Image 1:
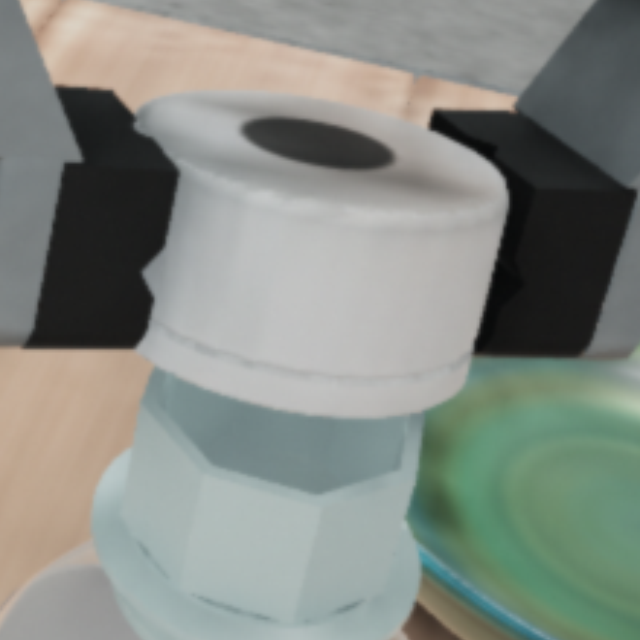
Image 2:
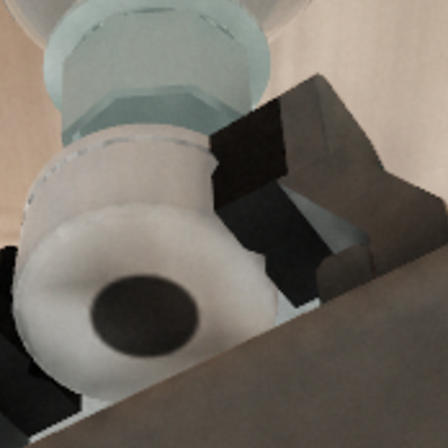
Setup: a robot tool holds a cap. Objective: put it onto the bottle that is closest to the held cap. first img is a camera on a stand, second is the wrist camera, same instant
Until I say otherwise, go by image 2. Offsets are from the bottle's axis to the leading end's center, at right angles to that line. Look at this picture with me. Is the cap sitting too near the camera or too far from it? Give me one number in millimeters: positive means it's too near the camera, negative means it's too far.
-3 mm

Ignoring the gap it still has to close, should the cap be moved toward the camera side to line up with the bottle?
Yes

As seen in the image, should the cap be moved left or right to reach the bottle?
Right

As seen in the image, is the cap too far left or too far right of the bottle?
Too far left

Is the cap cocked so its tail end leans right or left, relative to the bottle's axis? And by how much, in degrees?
1.8° left

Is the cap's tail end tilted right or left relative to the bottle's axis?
left

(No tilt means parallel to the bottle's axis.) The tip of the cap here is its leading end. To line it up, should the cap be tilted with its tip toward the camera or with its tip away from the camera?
Tilt it 11.9° with its tip toward the camera.

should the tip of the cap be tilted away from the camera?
no

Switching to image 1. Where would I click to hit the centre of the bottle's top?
(284, 405)

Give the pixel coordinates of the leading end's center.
(278, 331)

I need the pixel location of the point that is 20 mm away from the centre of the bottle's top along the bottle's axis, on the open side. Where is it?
(326, 221)

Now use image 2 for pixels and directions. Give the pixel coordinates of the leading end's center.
(147, 226)

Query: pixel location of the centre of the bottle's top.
(159, 156)

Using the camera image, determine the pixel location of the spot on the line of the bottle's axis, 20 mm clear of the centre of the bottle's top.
(162, 277)

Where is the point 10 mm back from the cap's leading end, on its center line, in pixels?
(145, 276)

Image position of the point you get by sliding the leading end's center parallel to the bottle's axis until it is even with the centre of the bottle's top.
(146, 170)

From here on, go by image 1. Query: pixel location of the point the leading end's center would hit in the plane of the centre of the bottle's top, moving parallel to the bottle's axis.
(259, 417)

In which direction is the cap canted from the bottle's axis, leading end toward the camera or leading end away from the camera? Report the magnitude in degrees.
12.0° toward
